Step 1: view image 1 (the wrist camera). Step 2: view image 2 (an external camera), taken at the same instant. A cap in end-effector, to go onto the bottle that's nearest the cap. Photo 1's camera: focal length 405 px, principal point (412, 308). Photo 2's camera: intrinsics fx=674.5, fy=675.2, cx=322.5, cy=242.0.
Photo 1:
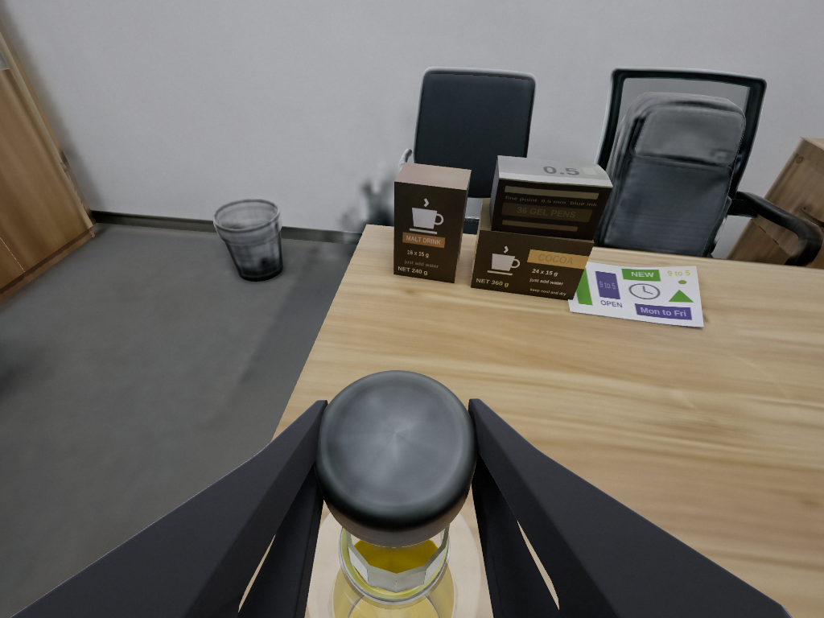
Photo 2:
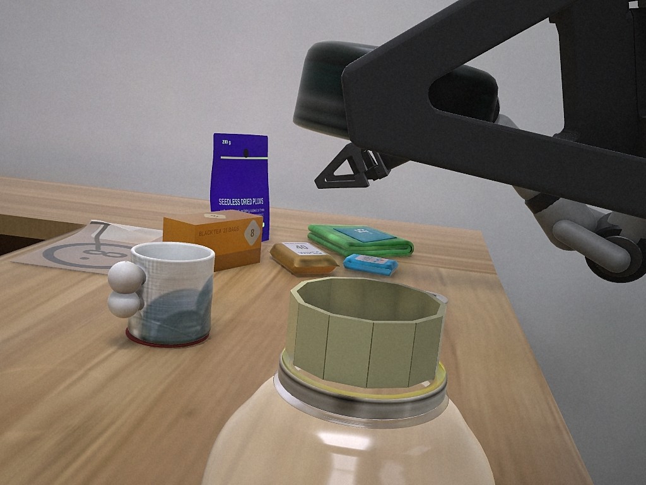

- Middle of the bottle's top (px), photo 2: (368, 297)
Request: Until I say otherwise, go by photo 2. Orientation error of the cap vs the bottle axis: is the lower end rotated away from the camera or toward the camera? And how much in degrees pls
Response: Away, 1°
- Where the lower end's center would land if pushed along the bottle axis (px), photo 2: (369, 298)
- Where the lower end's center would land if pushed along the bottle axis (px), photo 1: (395, 517)
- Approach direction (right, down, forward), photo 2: [-0.09, 0.97, 0.20]
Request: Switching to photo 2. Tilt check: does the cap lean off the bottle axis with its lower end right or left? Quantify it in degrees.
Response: Left, 6°
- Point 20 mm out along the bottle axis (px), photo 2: (378, 211)
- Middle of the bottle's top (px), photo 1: (397, 516)
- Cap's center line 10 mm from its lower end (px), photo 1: (395, 447)
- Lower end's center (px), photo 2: (386, 141)
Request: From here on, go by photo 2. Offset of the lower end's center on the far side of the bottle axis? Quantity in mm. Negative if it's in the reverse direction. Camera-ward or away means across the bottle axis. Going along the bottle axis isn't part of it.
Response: -0.9
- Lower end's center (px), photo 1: (396, 463)
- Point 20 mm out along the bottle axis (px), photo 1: (398, 489)
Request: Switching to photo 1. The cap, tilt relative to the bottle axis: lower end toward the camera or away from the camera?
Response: Away
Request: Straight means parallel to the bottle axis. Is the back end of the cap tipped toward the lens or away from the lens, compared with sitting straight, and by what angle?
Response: Toward the lens, 6°
